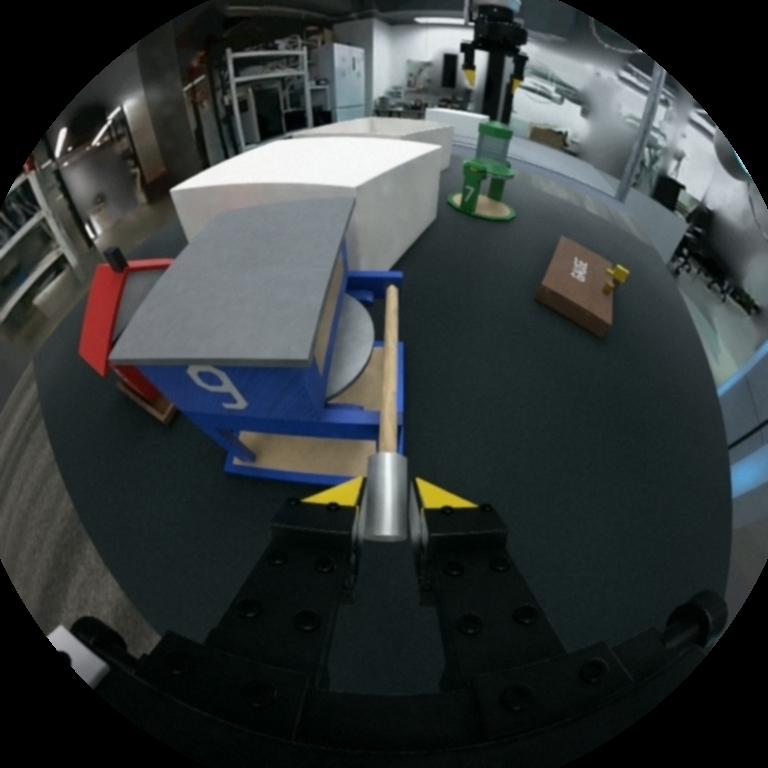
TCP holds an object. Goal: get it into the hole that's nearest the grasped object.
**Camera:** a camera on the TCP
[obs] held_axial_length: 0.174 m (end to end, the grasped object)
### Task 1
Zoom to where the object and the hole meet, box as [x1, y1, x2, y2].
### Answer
[340, 240, 440, 340]
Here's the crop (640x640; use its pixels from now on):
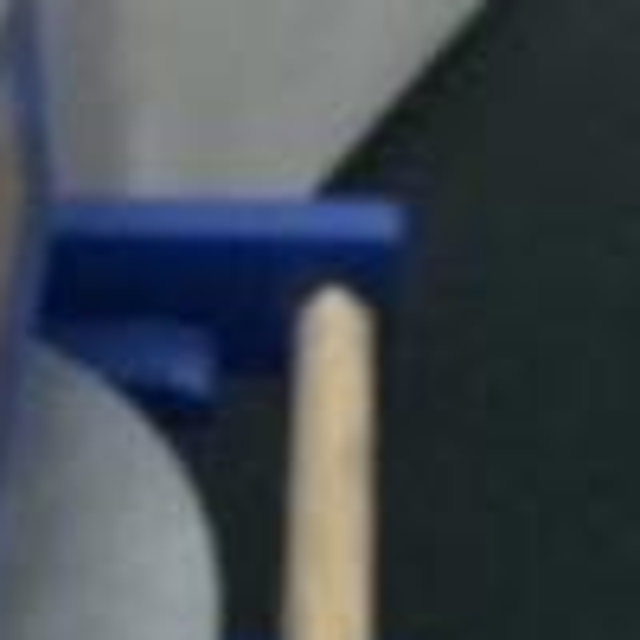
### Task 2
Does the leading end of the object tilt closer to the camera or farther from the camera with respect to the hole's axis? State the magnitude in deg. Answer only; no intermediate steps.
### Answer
7° farther
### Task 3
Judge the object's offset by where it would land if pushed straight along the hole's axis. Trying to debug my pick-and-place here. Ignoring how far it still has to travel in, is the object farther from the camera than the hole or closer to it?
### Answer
Closer
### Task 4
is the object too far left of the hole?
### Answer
no
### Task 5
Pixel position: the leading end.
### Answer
(334, 299)
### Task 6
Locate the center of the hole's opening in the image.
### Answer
(307, 309)
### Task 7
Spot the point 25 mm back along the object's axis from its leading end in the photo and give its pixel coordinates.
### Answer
(331, 420)
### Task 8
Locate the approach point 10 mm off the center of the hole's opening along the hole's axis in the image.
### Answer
(305, 361)
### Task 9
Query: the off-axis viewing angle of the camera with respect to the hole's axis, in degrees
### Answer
39
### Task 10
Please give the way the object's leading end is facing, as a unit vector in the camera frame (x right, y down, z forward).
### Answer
[0.03, -0.78, 0.63]
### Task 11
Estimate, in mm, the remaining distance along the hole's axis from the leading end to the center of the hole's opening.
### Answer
3.4 mm
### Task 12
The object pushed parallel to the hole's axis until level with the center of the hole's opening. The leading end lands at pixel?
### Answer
(335, 282)
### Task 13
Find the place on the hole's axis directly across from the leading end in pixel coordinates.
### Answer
(306, 326)
